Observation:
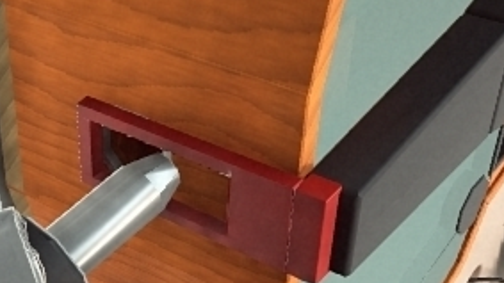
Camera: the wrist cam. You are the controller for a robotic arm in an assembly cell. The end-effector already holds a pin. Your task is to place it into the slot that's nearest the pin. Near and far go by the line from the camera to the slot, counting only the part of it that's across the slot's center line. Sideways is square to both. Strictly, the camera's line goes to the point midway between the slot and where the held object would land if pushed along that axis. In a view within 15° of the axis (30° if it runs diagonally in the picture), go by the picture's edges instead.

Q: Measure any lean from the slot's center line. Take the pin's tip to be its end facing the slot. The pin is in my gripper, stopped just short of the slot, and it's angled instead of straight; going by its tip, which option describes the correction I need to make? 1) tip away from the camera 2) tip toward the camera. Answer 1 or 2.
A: 1
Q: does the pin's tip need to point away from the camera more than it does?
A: yes
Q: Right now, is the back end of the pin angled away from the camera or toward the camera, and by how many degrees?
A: Away from the camera, 18 degrees
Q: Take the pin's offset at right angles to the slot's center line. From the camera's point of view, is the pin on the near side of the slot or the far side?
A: The near side.
